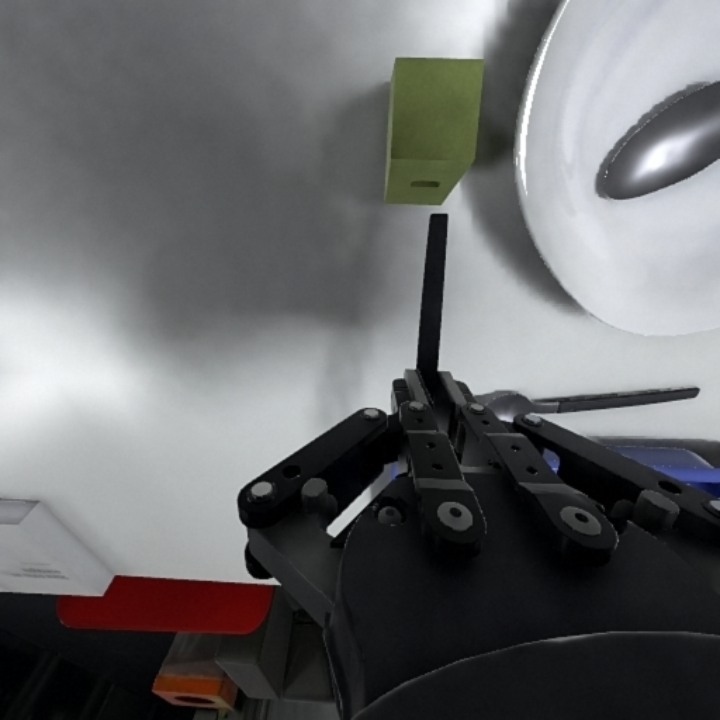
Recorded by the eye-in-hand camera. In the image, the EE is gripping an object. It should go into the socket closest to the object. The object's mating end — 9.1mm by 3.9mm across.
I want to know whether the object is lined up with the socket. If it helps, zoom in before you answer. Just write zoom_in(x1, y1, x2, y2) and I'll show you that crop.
zoom_in(380, 150, 530, 300)
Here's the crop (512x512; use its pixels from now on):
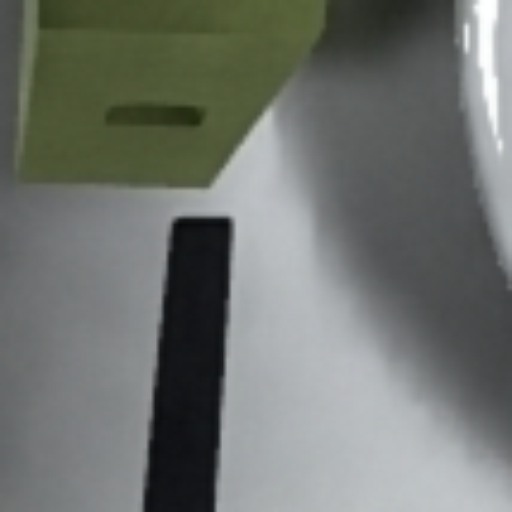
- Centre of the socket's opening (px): (156, 115)
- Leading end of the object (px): (202, 216)
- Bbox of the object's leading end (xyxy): [171, 212, 234, 220]
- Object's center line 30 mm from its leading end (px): (183, 441)
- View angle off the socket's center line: 71°
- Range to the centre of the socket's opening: 16.9 cm
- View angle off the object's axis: 76°
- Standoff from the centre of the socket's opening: 11.8 mm
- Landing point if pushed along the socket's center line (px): (210, 123)
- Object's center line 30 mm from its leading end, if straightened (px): (184, 441)
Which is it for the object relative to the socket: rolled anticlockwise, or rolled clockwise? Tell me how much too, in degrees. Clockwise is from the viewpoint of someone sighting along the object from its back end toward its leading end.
Can't tell exactly from this view: probably between 6° anticlockwise and 39° anticlockwise. I'd look again from closer, or from another side.
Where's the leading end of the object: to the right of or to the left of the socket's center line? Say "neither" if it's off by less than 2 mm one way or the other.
Right
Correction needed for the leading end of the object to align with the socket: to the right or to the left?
Left
